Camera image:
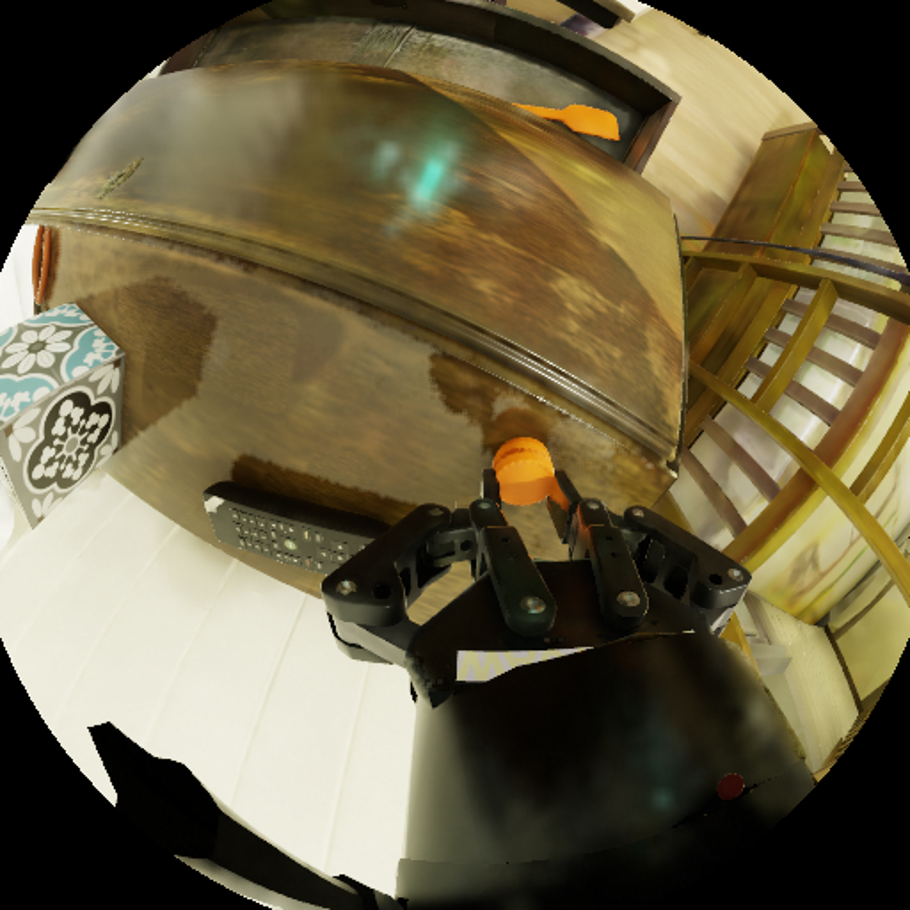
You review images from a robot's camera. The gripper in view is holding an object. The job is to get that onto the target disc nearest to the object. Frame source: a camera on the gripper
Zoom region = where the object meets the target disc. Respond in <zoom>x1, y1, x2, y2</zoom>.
<zoom>430, 390, 610, 570</zoom>
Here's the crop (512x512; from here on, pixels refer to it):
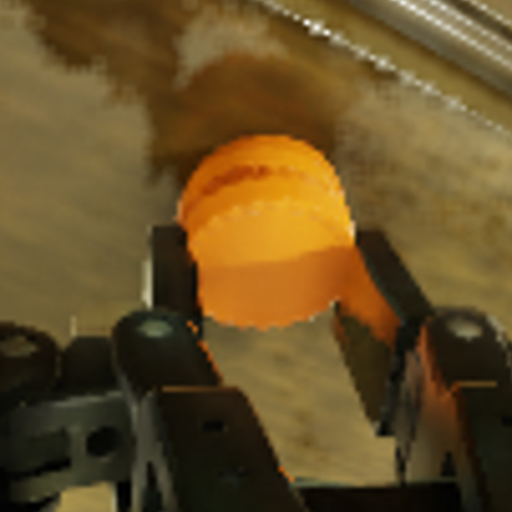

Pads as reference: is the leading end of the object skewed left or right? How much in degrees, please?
Can't tell exactly from this view: somewhere between 10.0° left and 22.0° right. A closer look or another angle would help.

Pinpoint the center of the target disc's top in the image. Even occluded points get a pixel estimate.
(261, 236)

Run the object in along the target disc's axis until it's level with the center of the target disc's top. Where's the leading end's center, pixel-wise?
(261, 219)

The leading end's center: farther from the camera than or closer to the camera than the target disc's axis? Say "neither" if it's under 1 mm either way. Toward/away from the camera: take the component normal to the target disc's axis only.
Closer

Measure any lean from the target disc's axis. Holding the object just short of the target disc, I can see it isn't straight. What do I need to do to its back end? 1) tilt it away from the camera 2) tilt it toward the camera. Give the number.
2

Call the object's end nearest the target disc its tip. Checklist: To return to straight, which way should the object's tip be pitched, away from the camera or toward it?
The tip should be pitched 8.4° away from the camera.

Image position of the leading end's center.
(265, 242)

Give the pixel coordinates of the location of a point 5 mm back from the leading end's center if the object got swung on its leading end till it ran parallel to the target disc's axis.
(268, 259)

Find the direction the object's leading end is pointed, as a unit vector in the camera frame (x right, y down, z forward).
[0.05, -0.64, 0.77]

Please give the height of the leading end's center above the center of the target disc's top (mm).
7.6

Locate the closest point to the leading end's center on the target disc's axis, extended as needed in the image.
(265, 259)
